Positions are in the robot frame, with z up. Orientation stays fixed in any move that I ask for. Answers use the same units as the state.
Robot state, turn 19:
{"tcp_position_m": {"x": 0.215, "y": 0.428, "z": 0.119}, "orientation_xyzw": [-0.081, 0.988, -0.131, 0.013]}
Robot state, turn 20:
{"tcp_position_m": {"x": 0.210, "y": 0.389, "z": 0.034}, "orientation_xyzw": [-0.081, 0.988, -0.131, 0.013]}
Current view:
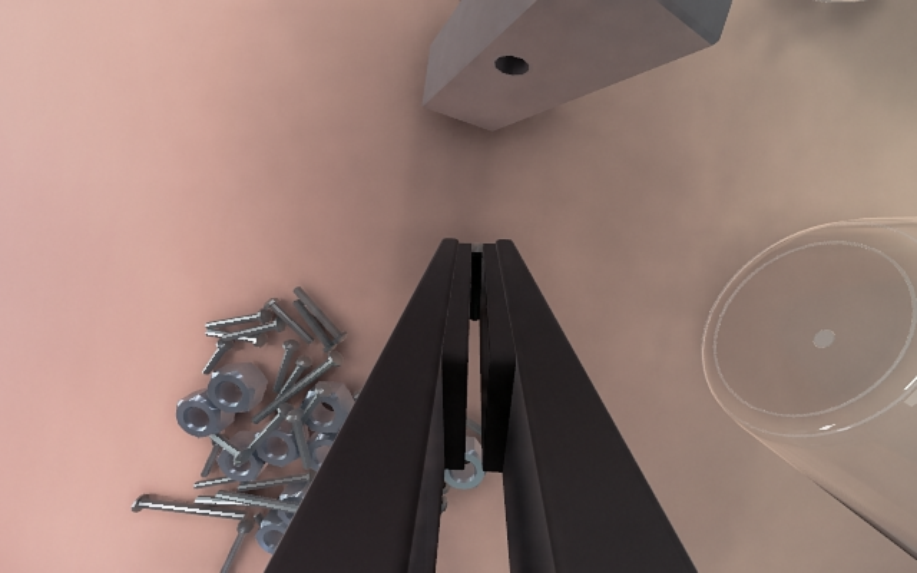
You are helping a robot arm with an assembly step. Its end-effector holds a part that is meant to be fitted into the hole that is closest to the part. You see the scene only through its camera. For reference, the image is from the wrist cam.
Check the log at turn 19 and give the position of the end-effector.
{"x": 0.215, "y": 0.428, "z": 0.119}
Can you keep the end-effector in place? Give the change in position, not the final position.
{"x": 0.000, "y": 0.000, "z": 0.000}
